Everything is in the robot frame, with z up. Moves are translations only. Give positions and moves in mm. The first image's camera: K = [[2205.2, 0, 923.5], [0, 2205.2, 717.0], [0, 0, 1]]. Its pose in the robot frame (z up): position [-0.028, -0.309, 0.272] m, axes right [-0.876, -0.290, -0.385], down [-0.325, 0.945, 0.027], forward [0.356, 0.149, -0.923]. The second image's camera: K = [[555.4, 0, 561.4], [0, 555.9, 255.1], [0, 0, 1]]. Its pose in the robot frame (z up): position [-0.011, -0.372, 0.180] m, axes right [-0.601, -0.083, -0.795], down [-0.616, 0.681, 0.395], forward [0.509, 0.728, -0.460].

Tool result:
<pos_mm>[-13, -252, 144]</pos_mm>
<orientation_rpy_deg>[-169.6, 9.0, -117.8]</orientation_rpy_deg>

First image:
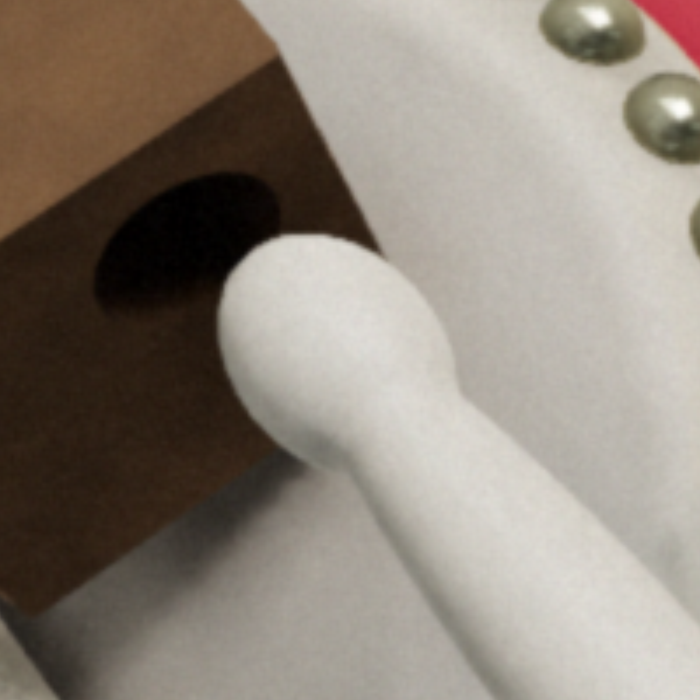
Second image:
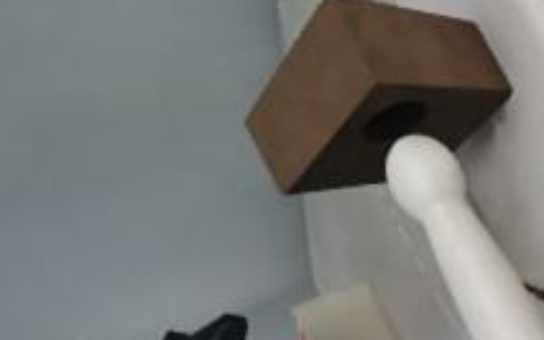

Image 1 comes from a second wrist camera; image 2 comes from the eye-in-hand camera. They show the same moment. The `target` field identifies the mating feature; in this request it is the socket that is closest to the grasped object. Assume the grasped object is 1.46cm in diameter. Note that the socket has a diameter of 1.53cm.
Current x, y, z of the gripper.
[-13, -252, 144]
